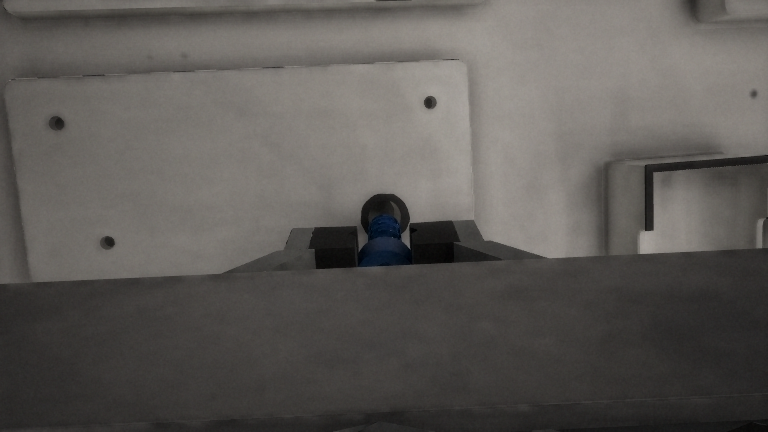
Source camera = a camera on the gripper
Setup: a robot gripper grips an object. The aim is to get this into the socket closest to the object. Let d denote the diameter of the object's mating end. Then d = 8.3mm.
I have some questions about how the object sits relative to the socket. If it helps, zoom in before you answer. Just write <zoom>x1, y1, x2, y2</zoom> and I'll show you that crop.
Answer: <zoom>330, 180, 450, 300</zoom>
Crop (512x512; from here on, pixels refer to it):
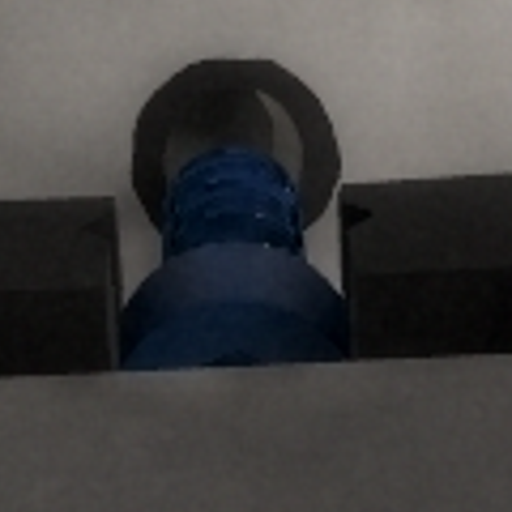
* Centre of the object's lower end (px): [231, 207]
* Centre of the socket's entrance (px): [235, 159]
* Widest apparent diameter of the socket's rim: 144 px
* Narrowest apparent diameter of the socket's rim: 139 px
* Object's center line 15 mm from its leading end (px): [232, 306]
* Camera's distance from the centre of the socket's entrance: 16.2 cm
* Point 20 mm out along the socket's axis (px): [300, 204]
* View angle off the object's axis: 21°
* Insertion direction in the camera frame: [-0.17, -0.12, 0.98]
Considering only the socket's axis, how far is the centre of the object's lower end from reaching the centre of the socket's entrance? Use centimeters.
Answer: Unclear when looking along the axis: probably 0.00 to 1.10 cm. A look from the side would help.
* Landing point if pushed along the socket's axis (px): [221, 199]
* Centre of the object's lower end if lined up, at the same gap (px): [245, 166]
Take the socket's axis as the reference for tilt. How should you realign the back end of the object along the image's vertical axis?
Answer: Tilt it up
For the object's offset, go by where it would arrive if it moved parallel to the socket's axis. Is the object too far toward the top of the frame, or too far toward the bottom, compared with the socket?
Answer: Too far toward the bottom
